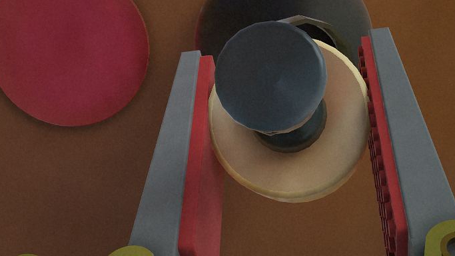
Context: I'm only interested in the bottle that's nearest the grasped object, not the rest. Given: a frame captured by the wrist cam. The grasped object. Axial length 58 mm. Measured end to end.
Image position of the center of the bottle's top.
(305,70)
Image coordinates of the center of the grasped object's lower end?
(294,129)
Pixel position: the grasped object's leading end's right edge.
(368,126)
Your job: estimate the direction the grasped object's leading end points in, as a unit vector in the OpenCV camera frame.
[0.14, 0.19, 0.97]
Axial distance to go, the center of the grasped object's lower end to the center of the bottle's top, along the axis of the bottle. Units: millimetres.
Can't tell exactly when looking along the axis: probably 33 to 53 mm. A side view would settle it.
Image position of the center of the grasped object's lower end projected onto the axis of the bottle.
(323,90)
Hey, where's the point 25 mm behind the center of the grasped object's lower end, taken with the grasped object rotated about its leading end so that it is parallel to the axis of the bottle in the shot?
(308,157)
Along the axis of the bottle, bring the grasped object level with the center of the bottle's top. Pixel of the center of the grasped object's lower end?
(281,102)
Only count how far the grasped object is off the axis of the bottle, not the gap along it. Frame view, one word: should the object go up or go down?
up
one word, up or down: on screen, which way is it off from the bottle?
down
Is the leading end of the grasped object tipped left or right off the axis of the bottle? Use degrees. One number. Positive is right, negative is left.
11
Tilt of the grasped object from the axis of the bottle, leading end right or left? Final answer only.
Right
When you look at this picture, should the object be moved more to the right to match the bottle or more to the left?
right
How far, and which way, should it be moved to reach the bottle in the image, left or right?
7 mm right
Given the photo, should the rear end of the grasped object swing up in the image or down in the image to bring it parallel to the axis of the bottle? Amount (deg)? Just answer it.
23° down
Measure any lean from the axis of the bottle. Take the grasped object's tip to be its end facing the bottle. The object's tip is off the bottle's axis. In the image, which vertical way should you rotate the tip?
Up
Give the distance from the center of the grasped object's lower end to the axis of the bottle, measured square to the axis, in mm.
13
